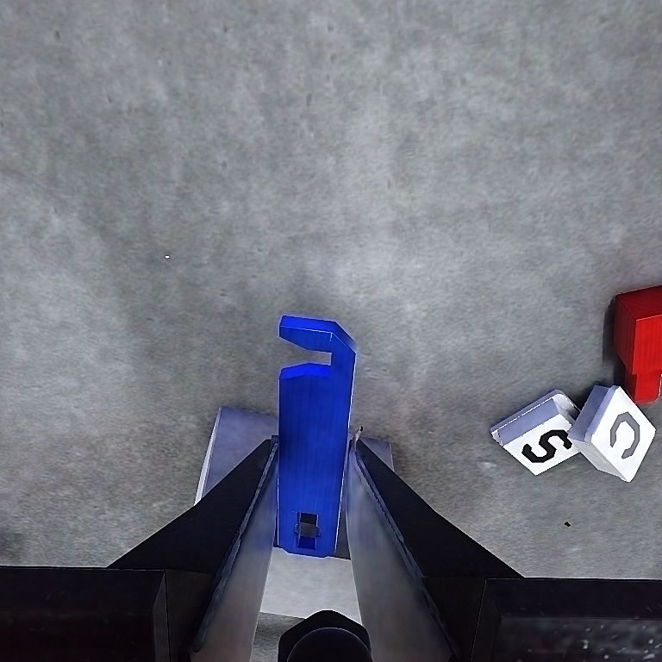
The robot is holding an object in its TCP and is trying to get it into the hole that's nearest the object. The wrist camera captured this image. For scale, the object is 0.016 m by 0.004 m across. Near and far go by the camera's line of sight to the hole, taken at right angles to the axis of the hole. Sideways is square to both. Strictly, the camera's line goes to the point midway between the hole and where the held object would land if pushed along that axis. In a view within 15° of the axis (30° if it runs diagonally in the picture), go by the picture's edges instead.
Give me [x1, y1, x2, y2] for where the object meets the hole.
[80, 322, 420, 662]
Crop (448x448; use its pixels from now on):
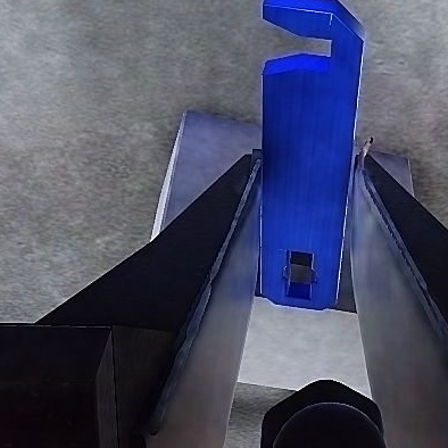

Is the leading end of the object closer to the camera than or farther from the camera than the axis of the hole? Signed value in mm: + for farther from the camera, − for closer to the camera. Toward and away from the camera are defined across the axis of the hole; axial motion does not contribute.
-15

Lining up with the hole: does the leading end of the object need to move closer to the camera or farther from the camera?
Farther

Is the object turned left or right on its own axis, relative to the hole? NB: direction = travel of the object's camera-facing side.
Left

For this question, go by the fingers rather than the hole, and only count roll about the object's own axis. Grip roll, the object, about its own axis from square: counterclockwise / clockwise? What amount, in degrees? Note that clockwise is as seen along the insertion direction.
Clockwise, 8°
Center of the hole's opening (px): x=293, y=253
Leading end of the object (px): x=299, y=300
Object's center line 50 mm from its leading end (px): x=308, y=130
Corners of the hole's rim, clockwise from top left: x=258, y=236, x=329, y=249, x=329, y=270, x=256, y=257
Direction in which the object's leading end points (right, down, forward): [-0.06, 0.82, 0.58]
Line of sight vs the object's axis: 33°
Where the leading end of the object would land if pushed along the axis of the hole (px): x=291, y=316
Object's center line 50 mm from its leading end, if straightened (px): x=380, y=142
